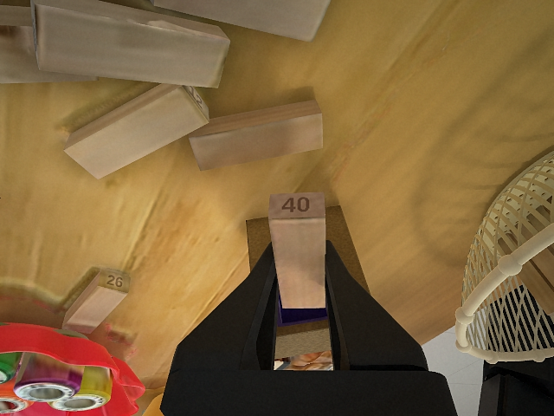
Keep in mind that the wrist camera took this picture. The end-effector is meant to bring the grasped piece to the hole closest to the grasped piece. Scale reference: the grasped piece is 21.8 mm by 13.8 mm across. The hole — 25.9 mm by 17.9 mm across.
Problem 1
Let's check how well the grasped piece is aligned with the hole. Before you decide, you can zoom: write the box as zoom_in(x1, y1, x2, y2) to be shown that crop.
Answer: zoom_in(240, 160, 410, 330)
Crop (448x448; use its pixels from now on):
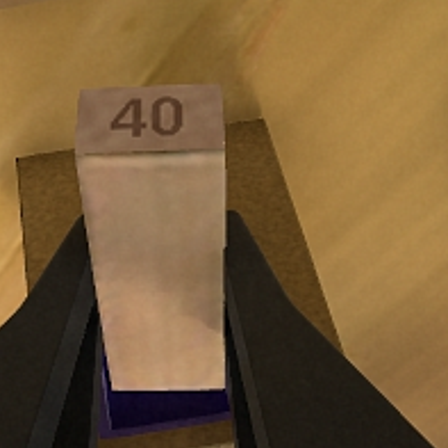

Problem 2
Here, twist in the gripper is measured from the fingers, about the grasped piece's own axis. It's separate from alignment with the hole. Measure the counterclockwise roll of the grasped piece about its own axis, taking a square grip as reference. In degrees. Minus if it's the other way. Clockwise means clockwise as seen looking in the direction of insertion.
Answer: -0.1

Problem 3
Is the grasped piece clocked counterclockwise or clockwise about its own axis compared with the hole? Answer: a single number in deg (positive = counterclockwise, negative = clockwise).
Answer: -9.3

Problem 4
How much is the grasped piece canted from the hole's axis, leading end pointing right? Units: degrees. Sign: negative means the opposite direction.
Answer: -0.6

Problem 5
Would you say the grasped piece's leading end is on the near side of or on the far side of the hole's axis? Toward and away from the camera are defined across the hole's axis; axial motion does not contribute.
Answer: near side

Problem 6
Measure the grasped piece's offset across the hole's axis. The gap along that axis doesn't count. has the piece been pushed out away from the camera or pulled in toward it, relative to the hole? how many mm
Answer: pulled in toward the camera, 2 mm

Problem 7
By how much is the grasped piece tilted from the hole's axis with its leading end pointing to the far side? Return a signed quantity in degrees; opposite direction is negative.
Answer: -1.5

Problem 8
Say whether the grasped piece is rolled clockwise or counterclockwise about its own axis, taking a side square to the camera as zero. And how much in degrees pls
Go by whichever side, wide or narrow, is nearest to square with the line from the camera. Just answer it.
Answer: 3.4° clockwise
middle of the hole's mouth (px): (166, 380)
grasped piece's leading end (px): (167, 359)
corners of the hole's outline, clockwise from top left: (98, 352), (219, 332), (238, 410), (109, 431)
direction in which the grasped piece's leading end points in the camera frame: [0.09, 0.70, 0.71]
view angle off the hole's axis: 28.4°
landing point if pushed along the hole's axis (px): (170, 388)
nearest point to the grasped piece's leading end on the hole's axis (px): (163, 350)
